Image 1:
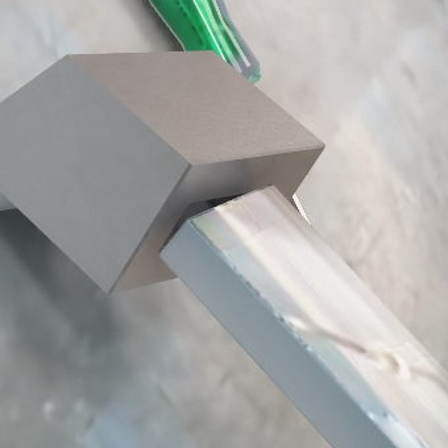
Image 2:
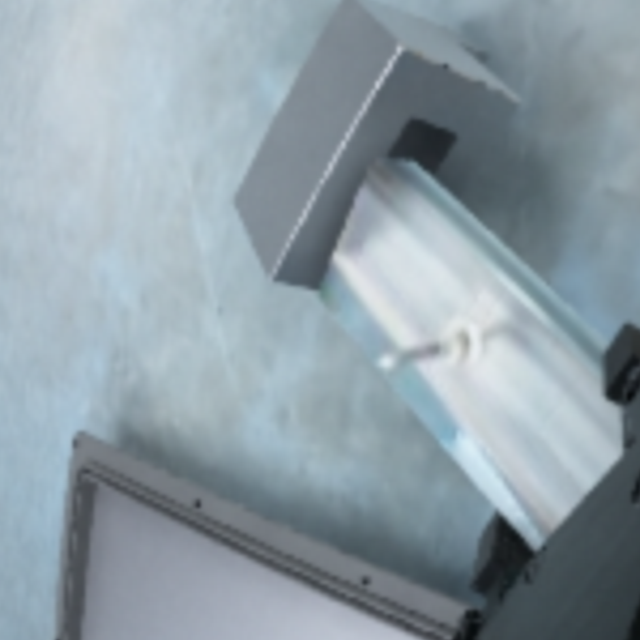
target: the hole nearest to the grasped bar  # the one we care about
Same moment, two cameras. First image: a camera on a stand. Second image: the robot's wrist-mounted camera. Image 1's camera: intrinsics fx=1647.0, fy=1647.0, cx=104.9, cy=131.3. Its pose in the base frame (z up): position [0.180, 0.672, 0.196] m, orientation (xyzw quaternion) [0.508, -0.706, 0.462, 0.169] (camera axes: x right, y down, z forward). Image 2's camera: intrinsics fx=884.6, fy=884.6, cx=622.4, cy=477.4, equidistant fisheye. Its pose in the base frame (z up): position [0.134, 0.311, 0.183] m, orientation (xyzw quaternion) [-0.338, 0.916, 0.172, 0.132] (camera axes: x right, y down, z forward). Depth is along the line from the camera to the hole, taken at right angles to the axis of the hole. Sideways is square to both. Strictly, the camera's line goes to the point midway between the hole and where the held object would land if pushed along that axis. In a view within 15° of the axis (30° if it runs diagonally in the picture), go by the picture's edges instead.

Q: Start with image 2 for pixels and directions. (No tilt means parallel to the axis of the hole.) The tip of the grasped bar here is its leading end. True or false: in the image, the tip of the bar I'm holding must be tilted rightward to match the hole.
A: True
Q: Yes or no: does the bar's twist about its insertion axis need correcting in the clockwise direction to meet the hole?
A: Yes
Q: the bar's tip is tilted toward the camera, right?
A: yes
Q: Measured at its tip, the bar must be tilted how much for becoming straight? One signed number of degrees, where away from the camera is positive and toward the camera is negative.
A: +5°
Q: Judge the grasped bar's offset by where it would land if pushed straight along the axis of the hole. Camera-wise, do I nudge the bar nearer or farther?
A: nearer
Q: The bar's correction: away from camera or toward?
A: Toward the camera.
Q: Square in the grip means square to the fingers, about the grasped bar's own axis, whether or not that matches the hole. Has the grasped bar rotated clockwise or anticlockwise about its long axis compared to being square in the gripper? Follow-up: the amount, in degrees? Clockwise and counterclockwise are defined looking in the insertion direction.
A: 6° anticlockwise
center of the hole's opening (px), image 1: [218, 219]
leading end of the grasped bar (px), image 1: [214, 215]
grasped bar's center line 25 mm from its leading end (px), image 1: [295, 303]
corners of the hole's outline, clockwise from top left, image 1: [189, 203], [275, 187], [244, 234], [157, 253]
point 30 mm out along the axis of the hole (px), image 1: [321, 310]
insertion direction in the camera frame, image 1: [-0.68, -0.61, 0.42]
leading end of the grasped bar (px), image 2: [363, 227]
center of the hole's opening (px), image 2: [392, 196]
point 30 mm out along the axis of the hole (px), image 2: [447, 271]
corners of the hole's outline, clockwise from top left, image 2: [411, 115], [459, 135], [376, 269], [328, 257]
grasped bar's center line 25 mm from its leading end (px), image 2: [421, 290]
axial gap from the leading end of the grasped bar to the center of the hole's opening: 2 mm
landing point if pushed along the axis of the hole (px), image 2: [360, 222]
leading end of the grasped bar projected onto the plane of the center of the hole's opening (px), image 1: [207, 209]
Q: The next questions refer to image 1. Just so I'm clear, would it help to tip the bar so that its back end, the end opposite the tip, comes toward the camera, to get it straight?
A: Yes
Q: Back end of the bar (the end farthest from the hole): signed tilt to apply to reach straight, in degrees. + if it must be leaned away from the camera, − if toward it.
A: -6°
